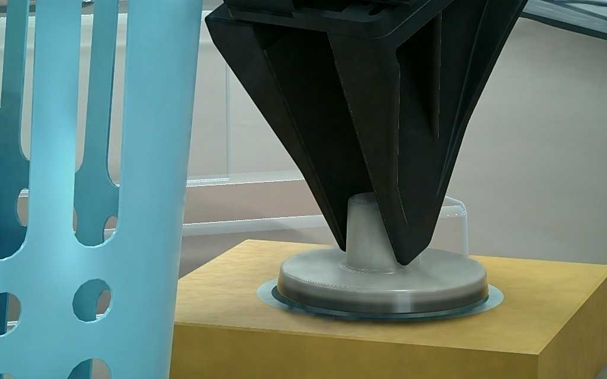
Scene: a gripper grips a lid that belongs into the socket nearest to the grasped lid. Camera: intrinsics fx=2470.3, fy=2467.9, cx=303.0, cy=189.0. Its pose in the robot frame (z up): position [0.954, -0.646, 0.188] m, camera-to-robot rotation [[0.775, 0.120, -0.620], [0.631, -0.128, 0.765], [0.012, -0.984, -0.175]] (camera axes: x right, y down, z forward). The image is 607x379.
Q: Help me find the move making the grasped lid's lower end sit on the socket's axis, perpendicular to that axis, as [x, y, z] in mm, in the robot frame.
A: [-9.0, 10.5, 0.0]
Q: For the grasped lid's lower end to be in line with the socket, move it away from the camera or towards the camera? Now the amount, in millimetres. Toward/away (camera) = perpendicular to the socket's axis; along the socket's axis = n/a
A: 14 mm away
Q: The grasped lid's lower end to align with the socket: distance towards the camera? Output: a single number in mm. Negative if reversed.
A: -14
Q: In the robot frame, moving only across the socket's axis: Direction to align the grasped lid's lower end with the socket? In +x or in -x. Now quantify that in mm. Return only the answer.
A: 9 mm -x
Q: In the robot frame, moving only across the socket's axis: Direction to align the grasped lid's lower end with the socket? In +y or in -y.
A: +y
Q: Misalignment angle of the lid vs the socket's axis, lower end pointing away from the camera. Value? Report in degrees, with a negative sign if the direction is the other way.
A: +1
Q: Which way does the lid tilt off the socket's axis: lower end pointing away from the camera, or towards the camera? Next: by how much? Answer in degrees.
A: 1° away
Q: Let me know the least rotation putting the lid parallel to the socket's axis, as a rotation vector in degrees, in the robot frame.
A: [-1, -1, 0]
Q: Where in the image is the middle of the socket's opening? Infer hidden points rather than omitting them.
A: [379, 293]
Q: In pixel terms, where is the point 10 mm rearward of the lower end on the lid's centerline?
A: [383, 255]
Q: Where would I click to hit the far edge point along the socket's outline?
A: [380, 270]
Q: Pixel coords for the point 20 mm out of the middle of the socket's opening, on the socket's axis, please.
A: [381, 227]
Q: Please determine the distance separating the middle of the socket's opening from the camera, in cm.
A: 73.4 cm
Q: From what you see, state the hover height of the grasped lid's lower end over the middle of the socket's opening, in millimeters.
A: 4
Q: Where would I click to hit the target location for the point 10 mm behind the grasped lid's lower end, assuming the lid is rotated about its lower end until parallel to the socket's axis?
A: [383, 255]
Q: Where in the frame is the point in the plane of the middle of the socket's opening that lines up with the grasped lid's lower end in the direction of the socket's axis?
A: [382, 303]
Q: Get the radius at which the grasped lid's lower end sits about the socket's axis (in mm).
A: 14
